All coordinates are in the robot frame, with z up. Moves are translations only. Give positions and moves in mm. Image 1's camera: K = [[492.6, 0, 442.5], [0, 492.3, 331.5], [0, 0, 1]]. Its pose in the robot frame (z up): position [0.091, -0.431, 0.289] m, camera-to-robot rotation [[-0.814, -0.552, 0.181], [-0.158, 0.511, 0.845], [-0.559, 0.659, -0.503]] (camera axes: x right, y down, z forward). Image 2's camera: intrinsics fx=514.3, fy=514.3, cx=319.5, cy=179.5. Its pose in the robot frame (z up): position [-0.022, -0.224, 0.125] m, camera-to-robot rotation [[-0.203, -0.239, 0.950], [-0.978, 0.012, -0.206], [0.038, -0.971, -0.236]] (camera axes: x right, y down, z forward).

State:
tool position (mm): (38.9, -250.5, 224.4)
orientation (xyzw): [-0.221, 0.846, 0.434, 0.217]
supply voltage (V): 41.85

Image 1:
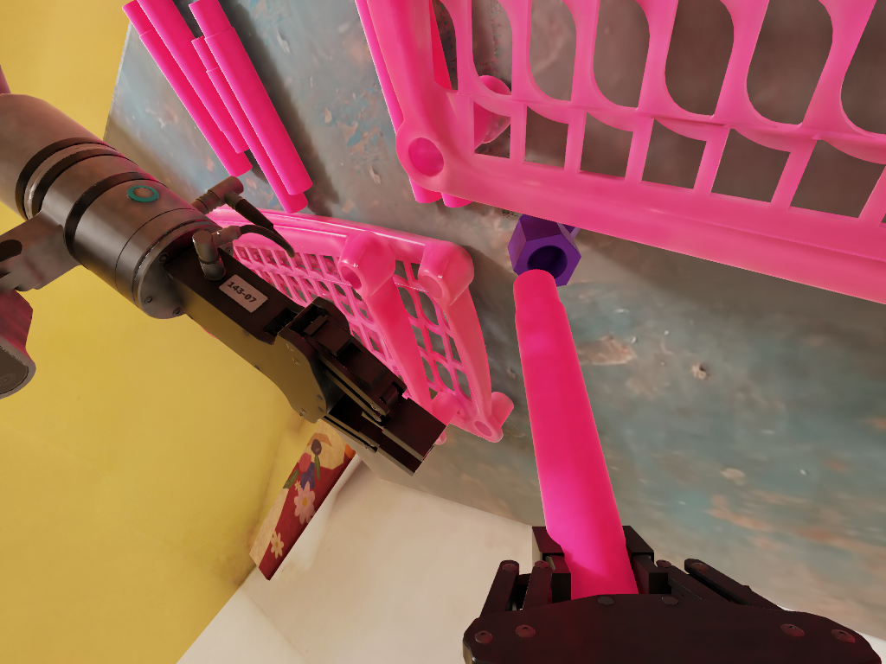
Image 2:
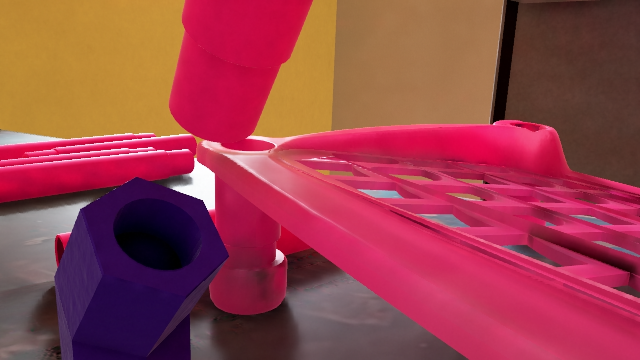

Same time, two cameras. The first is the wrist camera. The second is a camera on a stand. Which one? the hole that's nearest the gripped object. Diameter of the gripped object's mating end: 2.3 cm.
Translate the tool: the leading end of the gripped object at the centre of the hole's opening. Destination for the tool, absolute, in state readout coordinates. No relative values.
(41.8, -235.8, 191.6)

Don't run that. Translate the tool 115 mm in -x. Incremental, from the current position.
(-115.0, 0.0, 0.0)
